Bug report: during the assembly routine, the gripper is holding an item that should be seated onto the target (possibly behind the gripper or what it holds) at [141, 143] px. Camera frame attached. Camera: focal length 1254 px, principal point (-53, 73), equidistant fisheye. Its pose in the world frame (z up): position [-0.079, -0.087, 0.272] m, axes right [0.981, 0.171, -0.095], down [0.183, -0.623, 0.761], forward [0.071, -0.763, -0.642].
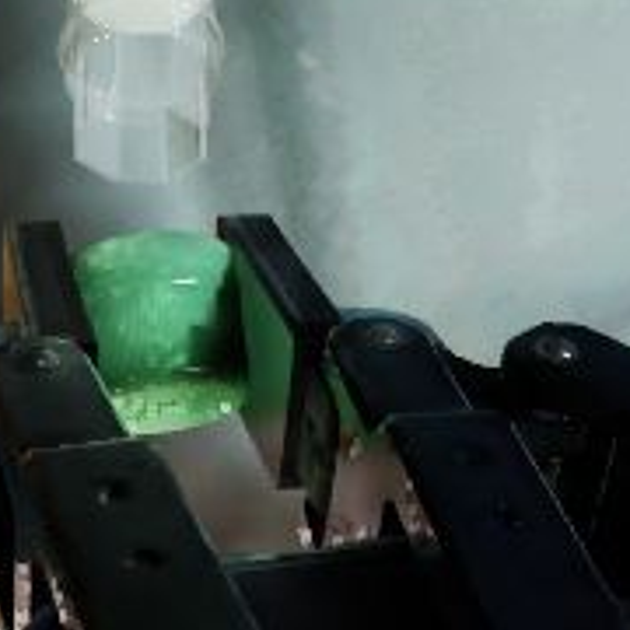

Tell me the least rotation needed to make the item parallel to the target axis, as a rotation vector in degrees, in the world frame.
[-7, -10, 0]

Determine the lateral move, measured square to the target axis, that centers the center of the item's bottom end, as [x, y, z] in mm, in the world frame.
[0.0, -0.4, 0.0]

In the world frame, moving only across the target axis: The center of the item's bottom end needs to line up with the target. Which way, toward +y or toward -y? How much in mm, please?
0 mm

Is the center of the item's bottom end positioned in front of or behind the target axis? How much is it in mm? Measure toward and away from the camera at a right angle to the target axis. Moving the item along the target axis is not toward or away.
0 mm

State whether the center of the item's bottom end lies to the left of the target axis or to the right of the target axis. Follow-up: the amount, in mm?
0 mm

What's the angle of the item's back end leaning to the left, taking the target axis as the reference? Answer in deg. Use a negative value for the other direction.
-7.6

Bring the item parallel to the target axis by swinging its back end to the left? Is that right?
yes

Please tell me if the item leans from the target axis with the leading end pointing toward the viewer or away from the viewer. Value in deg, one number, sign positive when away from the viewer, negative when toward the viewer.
-9.2

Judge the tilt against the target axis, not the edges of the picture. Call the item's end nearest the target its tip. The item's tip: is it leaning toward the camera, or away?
toward
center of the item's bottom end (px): (141, 269)
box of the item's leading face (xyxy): [48, 229, 234, 304]
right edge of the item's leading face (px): (234, 258)

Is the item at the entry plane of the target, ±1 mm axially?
no
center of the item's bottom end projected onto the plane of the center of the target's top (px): (142, 141)
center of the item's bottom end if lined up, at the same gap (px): (140, 271)
